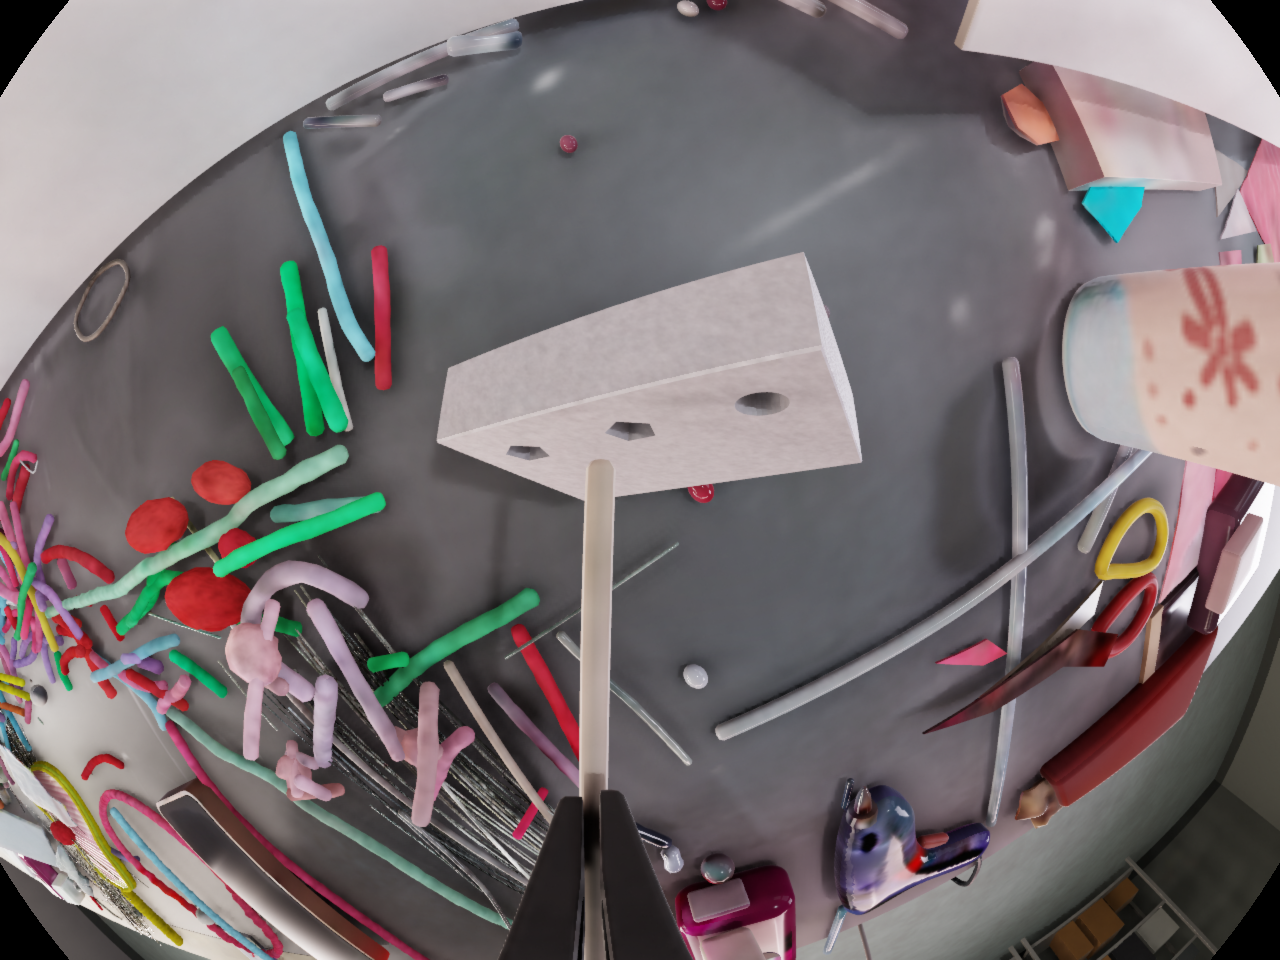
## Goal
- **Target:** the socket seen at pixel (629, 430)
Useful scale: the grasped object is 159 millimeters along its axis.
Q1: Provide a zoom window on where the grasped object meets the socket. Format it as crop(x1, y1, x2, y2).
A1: crop(460, 290, 790, 620)
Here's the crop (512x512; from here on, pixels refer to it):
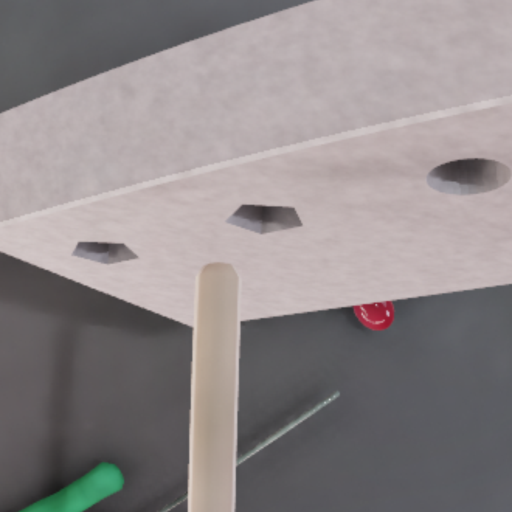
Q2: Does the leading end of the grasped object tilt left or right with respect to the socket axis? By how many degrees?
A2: Right, 1 degree
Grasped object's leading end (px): (218,261)
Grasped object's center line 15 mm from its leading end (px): (213,412)
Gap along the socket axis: 9 mm
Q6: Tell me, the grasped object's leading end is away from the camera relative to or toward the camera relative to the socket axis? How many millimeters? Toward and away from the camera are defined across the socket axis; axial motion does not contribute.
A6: Toward, 9 mm
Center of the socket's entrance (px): (262,217)
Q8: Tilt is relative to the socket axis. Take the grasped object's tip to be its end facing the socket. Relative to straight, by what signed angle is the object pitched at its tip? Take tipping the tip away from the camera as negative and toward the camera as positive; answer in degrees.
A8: +9°
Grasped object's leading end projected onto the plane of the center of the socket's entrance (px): (221,182)
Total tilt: 9 degrees
